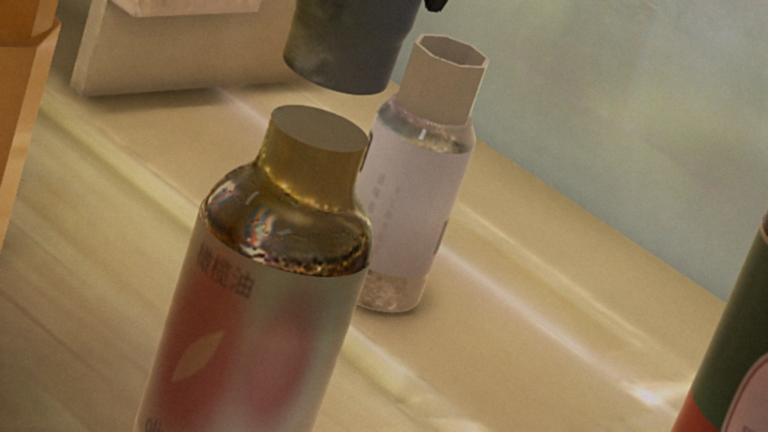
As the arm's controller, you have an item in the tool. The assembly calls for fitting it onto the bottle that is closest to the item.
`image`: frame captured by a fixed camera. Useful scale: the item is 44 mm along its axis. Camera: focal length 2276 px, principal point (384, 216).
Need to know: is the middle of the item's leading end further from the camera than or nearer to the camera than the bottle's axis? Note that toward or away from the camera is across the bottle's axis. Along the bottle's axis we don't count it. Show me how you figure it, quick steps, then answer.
Bottom at (334, 70), bottle at (320, 128)
Gap along the axis ≈ 14.5 mm
Pushed straight on, it lands at (318, 122)
Its miss has a component of 4.4 px further from the camera
Scale that way ≈ 1.52 px/mm
Offset = 4.4 / 1.52 = 2.9 mm
So: Further
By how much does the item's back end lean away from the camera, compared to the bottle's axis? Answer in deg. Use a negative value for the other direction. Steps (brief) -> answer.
If it were straight, the item would be seen about 70° from end-on
It's seen about 68° from end-on
Its back end leans 70 - 68 = 2° nearer to the camera, so its bottom points further from the camera
So: -2
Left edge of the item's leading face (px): (282, 53)
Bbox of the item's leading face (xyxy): [281, 44, 387, 96]
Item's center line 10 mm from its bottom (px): (346, 33)
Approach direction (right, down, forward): [-0.29, 0.87, 0.40]
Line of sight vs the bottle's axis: 68°
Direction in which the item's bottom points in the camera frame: [-0.29, 0.86, 0.43]
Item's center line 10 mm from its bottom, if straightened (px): (346, 32)
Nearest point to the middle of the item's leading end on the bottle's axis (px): (337, 75)
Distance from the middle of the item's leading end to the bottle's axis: 3.0 mm
